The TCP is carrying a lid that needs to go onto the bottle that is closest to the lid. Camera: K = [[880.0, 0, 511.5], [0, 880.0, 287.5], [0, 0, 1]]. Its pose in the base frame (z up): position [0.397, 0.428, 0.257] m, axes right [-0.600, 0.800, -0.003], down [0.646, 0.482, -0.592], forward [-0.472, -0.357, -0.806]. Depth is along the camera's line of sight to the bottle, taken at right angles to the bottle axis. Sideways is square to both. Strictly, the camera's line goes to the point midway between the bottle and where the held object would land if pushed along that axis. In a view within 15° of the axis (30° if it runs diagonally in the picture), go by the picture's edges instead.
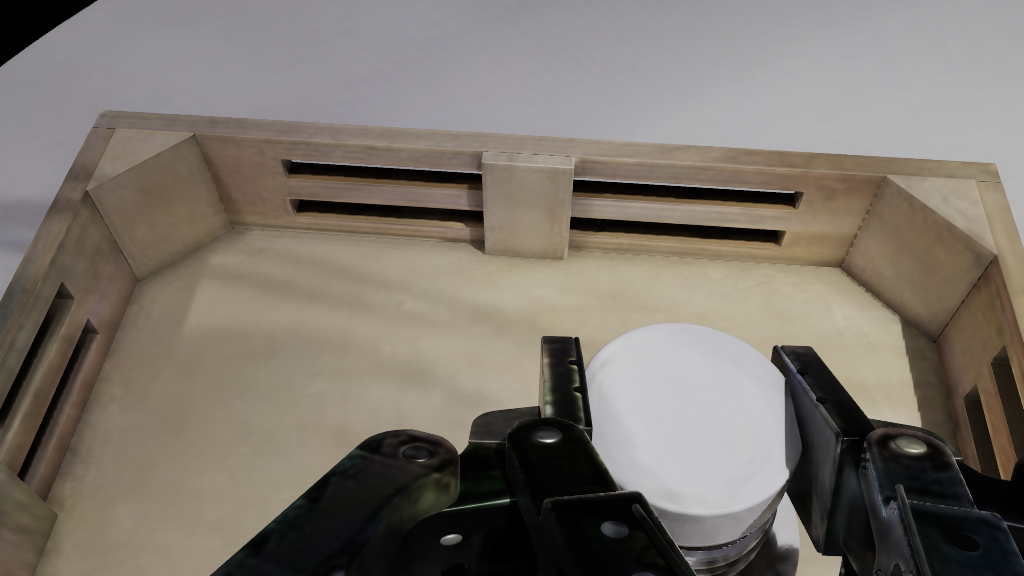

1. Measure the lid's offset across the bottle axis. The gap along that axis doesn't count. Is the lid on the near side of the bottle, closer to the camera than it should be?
Yes

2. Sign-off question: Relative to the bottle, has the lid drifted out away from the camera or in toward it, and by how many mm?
In toward the camera, 1.7 mm

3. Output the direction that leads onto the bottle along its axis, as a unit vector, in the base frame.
[0.00, 0.00, -1.00]

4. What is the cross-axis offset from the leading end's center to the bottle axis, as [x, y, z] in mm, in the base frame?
[-2.5, 3.1, 0.0]

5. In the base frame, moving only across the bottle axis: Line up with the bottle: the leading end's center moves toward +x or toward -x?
-x

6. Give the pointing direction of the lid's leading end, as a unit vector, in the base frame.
[0.08, 0.03, -1.00]

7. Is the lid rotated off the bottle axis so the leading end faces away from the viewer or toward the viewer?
toward

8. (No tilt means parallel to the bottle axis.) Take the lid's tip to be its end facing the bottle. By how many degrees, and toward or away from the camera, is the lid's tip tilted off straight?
4.9 degrees, toward the camera.
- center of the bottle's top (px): (689, 471)
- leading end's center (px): (678, 444)
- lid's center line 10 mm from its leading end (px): (687, 414)
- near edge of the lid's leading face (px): (644, 537)
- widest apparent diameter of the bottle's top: 186 px
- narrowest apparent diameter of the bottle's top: 160 px
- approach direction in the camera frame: [0.00, 0.59, 0.81]
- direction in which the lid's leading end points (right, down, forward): [-0.02, 0.66, 0.75]
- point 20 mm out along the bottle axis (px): (707, 423)
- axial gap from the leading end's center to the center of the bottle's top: 12.1 mm
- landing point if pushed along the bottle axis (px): (669, 471)
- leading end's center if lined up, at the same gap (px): (700, 443)
